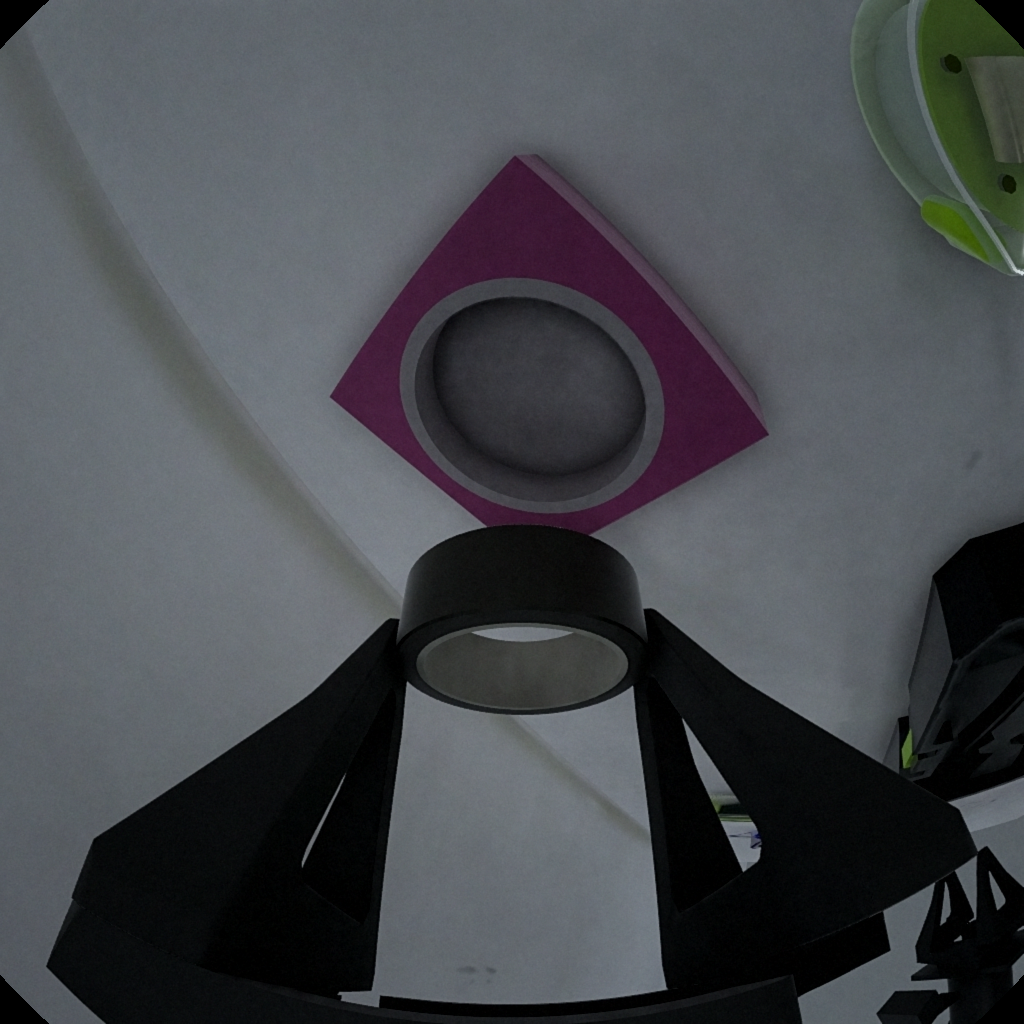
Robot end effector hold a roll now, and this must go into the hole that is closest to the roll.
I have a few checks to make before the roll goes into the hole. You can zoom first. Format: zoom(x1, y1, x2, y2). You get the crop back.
zoom(330, 210, 870, 750)
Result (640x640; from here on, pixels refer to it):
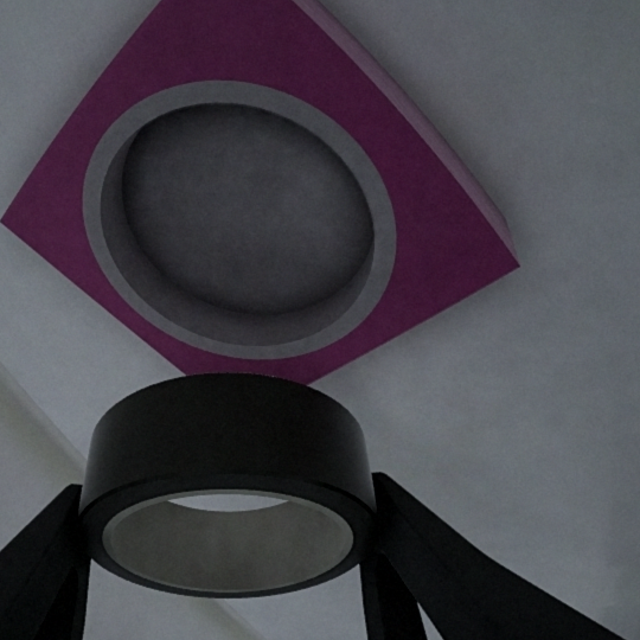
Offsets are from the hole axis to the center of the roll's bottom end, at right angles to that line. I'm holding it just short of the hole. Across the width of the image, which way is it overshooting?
To the right.
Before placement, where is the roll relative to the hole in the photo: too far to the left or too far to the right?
It's too far to the right.
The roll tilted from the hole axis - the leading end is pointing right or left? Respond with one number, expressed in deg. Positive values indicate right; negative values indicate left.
-15
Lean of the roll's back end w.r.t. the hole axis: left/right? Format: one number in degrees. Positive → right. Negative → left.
15
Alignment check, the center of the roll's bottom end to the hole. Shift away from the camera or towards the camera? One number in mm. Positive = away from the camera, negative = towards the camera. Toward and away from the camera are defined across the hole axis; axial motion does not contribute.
-26.9
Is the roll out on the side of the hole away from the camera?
Yes
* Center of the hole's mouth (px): (230, 238)
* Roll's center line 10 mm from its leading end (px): (227, 509)
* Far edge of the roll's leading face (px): (199, 521)
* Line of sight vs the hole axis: 34 degrees
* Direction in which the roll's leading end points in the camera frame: [0.02, -0.73, 0.69]
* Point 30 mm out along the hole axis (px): (181, 343)
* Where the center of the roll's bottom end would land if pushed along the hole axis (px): (260, 358)
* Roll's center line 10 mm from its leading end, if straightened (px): (213, 506)
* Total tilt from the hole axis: 15 degrees
